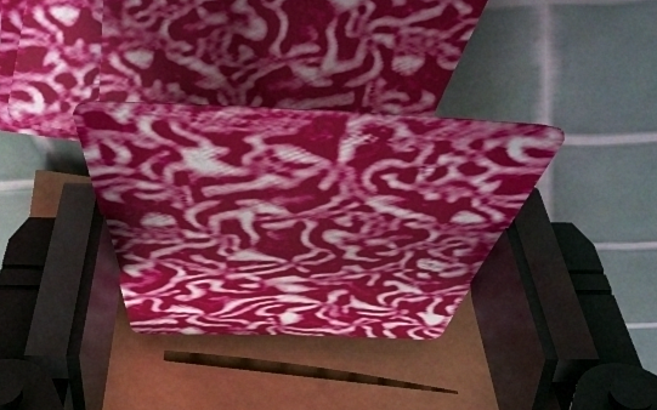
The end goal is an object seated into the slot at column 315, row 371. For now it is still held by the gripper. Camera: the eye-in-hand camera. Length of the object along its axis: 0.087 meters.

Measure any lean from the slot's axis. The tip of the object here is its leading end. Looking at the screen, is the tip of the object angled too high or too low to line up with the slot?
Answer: Too high

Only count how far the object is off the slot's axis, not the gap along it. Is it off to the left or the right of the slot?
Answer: left

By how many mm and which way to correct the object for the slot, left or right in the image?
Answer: 7 mm right

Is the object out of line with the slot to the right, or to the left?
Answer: left

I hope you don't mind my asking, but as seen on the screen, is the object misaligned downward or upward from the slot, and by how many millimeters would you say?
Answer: Upward, 4 mm

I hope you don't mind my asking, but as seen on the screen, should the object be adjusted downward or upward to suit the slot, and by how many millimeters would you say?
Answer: Downward, 4 mm

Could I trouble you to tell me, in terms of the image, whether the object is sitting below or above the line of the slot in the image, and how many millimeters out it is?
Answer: Above, 4 mm

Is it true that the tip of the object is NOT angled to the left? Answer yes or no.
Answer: yes

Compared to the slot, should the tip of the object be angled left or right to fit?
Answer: Left.

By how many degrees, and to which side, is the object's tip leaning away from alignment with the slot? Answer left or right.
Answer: 13.0 degrees, right
